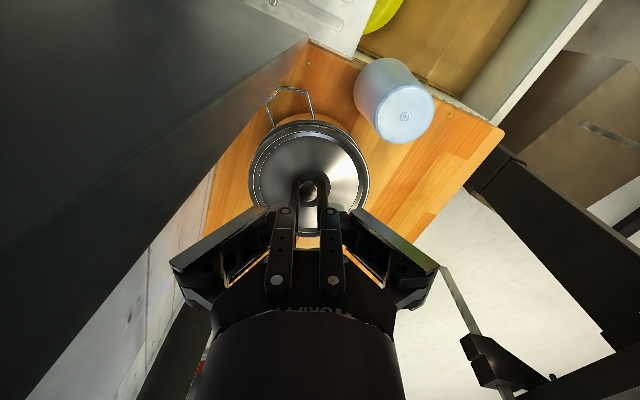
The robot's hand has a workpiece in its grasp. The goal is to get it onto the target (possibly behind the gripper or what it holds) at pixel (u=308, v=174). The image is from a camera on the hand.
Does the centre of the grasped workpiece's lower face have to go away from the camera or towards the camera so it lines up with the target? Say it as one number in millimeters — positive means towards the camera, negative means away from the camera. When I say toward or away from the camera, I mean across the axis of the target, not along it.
0.3
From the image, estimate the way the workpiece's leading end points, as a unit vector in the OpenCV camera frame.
[-0.01, -0.44, 0.90]
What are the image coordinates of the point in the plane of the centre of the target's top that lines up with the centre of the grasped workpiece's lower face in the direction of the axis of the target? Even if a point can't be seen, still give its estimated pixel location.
(309, 174)
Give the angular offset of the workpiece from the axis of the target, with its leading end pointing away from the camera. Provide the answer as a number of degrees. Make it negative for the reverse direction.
10
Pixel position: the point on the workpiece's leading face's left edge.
(248, 183)
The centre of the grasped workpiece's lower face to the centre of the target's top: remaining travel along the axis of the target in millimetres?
17.7 mm
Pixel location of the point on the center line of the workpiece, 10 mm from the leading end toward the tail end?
(308, 190)
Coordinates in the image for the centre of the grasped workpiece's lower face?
(309, 185)
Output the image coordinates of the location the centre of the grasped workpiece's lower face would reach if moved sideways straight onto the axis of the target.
(308, 185)
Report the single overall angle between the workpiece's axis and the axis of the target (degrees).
10
